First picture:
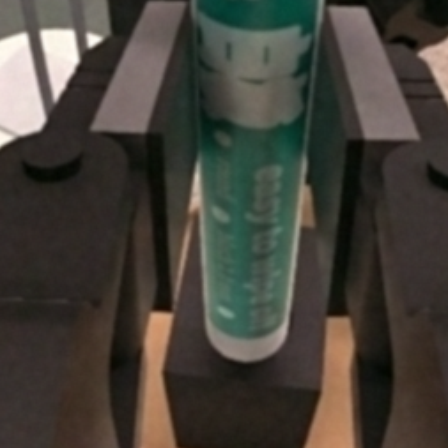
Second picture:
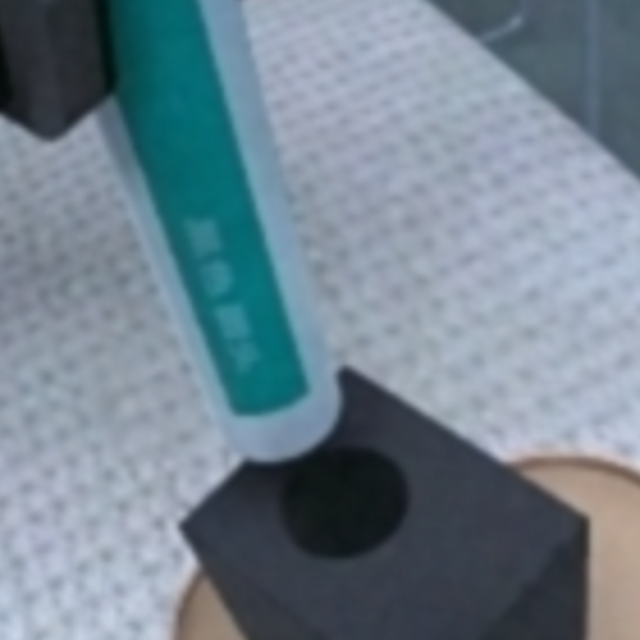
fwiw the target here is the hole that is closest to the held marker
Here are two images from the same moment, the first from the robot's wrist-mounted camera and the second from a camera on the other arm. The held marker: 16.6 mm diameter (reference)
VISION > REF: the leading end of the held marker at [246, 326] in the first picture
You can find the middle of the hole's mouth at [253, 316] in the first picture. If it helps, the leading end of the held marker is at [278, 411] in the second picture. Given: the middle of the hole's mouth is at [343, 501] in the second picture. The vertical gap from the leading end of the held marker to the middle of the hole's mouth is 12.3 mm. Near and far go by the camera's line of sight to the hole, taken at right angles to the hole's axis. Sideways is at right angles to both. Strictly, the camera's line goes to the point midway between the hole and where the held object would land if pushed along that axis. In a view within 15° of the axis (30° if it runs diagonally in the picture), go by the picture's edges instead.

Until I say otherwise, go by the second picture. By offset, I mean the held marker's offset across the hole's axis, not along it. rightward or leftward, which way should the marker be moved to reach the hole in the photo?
rightward
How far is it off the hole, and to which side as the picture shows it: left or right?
4.2 mm to the left
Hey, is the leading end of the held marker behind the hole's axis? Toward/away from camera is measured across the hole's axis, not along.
yes
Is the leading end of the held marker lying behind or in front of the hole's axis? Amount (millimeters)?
behind, 8.5 mm
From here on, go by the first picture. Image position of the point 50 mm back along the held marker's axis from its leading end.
[251, 166]
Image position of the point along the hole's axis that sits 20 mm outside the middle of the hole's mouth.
[256, 269]
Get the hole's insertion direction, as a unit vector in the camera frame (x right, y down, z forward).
[-0.06, 0.70, 0.71]
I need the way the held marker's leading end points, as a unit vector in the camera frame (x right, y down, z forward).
[-0.04, 0.71, 0.70]
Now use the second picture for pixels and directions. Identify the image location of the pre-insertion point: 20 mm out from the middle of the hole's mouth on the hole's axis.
[314, 412]
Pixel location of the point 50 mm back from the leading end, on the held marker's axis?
[178, 105]
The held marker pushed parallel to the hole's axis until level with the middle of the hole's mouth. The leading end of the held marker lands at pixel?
[298, 464]
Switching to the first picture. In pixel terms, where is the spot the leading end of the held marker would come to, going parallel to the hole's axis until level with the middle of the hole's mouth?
[245, 352]
